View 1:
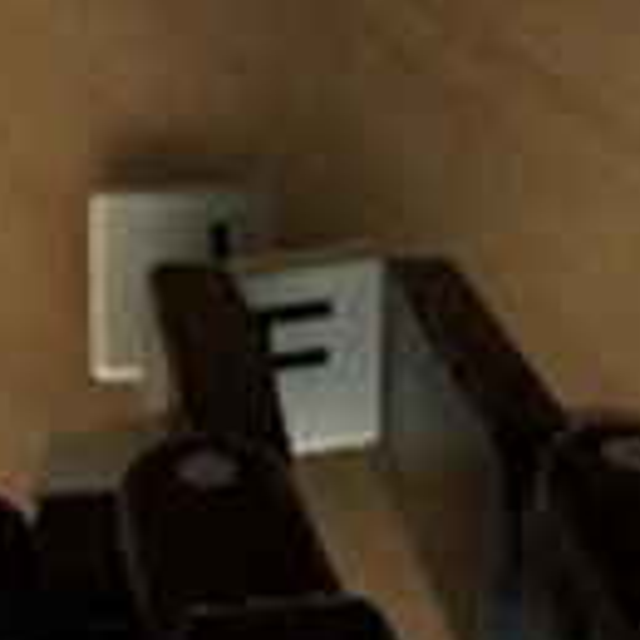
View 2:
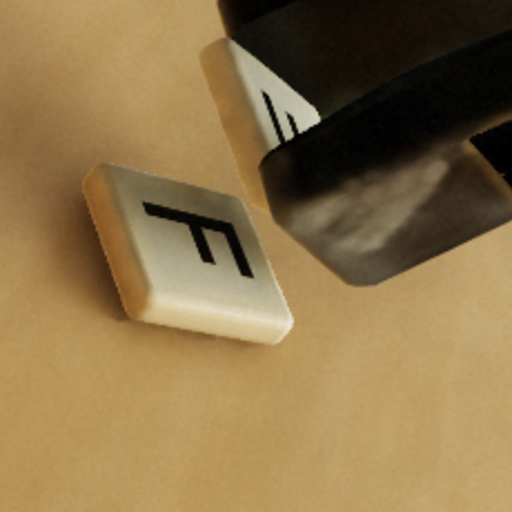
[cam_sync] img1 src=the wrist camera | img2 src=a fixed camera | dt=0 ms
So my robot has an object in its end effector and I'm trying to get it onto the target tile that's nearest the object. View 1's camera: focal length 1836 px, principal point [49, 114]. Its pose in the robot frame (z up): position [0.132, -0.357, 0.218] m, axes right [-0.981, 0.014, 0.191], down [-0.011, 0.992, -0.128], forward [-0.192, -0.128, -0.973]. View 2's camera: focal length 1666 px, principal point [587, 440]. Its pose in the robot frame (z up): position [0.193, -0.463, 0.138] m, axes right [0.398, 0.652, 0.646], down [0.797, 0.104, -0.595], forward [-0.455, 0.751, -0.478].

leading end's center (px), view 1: [289, 345]
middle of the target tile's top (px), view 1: [189, 280]
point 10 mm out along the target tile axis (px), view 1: [218, 275]
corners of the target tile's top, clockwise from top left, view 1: [93, 183], [279, 183], [285, 377], [97, 380]
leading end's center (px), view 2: [265, 155]
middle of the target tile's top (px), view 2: [199, 241]
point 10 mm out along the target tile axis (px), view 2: [253, 175]
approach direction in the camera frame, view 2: [-0.65, 0.60, 0.48]
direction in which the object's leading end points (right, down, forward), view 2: [-0.88, 0.42, 0.24]
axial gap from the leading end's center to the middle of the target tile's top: 7.1 mm
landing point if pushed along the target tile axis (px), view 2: [228, 200]
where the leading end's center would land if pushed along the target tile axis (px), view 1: [266, 346]
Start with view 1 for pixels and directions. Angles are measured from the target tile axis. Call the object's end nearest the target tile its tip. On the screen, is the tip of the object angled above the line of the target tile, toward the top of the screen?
Yes
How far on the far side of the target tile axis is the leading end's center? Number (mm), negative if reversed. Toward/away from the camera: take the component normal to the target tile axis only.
7.2
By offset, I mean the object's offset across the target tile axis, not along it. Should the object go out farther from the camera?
No
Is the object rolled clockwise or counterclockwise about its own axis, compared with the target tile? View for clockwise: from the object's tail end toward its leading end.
counterclockwise
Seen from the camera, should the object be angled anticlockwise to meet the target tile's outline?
No
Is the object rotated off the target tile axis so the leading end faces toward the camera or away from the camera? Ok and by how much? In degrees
away, 8.9°
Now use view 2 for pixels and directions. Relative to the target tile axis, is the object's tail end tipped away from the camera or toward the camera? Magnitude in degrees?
away, 8.9°
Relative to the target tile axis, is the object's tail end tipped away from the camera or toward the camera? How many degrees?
away, 8.9°
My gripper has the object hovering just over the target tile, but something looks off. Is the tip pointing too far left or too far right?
Too far left.
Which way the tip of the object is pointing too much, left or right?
It points too much to the left.
